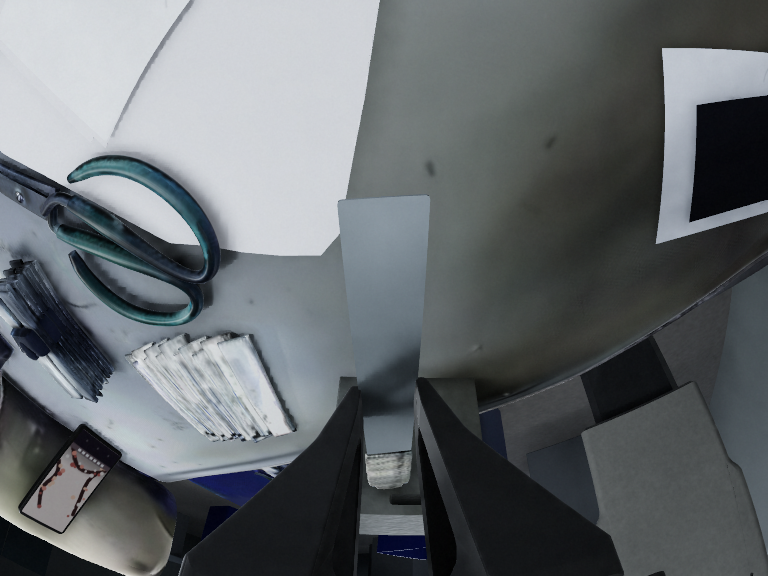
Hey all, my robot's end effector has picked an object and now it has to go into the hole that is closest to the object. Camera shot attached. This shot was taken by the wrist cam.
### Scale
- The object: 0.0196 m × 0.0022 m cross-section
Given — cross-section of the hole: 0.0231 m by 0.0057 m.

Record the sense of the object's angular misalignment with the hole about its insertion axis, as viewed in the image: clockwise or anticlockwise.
anticlockwise
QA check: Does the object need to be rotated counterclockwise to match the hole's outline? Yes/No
No
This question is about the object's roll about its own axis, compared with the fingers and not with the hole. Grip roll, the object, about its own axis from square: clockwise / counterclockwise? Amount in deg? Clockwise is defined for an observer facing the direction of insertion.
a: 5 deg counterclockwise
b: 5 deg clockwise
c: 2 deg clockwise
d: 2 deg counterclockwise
a
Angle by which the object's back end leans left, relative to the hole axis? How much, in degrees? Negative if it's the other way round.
1
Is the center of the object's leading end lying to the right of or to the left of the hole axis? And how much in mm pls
left, 12.2 mm
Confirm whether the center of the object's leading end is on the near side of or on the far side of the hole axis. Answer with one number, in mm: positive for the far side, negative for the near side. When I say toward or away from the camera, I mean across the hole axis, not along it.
5.4
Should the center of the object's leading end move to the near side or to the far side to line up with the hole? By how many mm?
near side, 5.4 mm
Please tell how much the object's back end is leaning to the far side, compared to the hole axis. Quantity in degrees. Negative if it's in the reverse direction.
1
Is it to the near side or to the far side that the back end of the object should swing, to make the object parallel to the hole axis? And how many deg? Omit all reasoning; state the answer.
near side, 1 deg
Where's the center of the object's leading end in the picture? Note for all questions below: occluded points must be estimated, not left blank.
(389, 486)
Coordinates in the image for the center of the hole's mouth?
(413, 499)
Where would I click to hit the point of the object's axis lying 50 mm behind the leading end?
(388, 445)
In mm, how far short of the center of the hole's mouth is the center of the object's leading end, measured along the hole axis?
0.4 mm
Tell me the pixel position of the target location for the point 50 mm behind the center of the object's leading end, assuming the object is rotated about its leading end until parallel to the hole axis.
(389, 447)
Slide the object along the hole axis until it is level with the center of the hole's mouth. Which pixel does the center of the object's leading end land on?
(389, 487)
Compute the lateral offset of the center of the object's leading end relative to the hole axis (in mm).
13.3 mm
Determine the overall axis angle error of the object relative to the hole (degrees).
1 deg
